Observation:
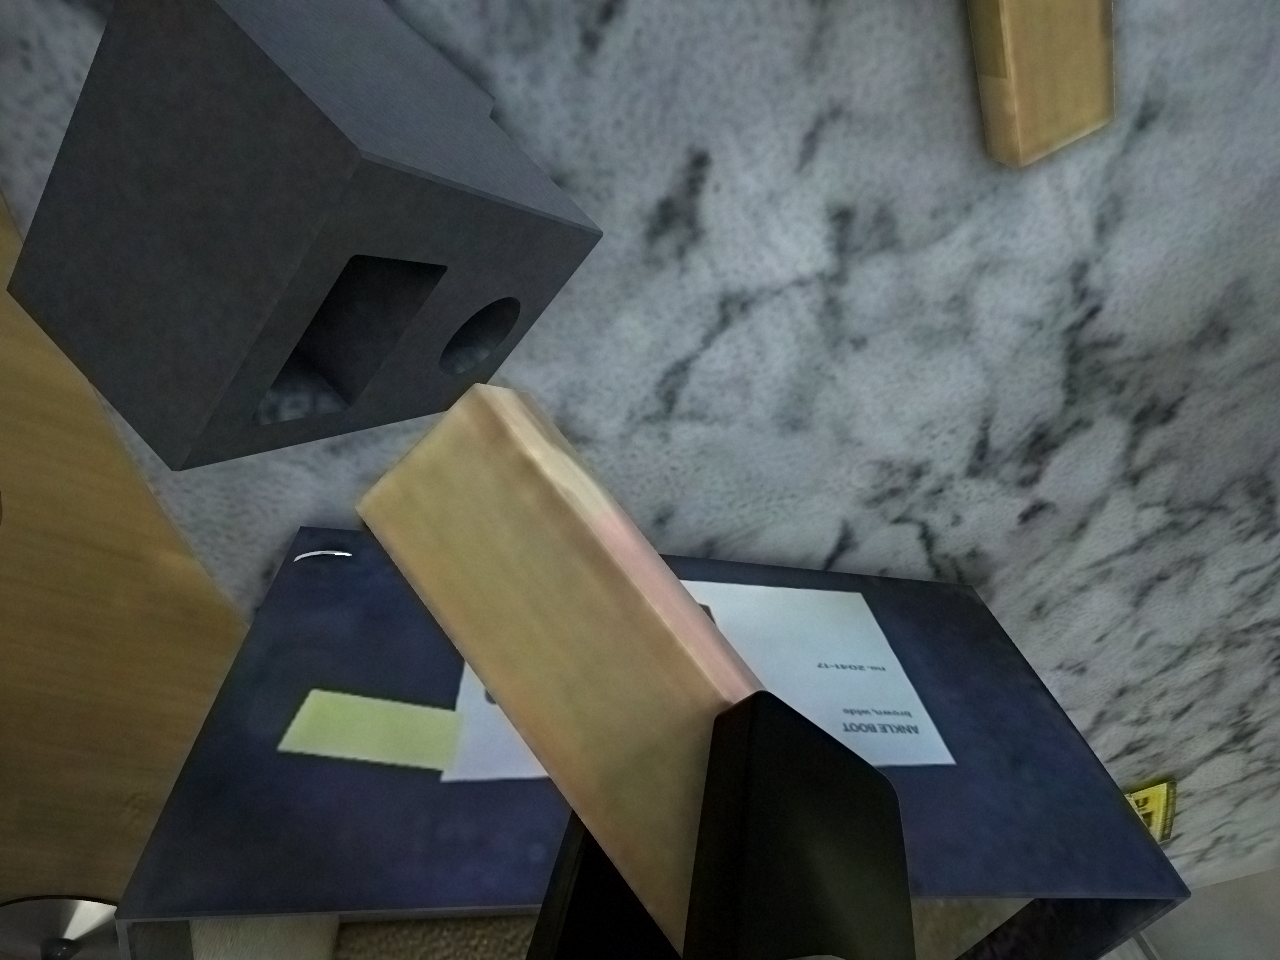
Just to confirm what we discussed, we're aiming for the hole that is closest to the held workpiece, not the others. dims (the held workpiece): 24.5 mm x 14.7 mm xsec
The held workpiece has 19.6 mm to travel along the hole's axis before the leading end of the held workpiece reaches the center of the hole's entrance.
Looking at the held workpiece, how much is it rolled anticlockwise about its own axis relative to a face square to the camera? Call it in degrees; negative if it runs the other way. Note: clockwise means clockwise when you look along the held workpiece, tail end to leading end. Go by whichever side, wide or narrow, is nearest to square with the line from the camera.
26.1
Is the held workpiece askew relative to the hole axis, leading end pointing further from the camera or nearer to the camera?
Further
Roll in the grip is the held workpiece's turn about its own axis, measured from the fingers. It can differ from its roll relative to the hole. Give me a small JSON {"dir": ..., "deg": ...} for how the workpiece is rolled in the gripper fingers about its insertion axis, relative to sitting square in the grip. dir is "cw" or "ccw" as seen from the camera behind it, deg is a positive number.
{"dir": "cw", "deg": 18.3}
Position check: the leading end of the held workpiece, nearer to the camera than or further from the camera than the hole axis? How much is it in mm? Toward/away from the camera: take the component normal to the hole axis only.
Nearer, 0.4 mm
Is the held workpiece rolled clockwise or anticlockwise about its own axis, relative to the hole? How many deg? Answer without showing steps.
Clockwise, 8.2 degrees
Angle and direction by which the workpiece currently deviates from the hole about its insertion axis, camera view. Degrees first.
8.2° clockwise
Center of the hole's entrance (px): (351, 343)
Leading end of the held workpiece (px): (443, 445)
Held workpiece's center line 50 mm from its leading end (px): (673, 746)
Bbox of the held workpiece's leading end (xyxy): [350, 380, 528, 506]
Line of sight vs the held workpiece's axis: 69.1 degrees
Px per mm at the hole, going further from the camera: 3.6
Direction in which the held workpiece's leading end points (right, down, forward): [-0.62, -0.77, 0.15]
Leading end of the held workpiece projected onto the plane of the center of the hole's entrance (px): (347, 345)
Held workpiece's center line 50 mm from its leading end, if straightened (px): (698, 713)
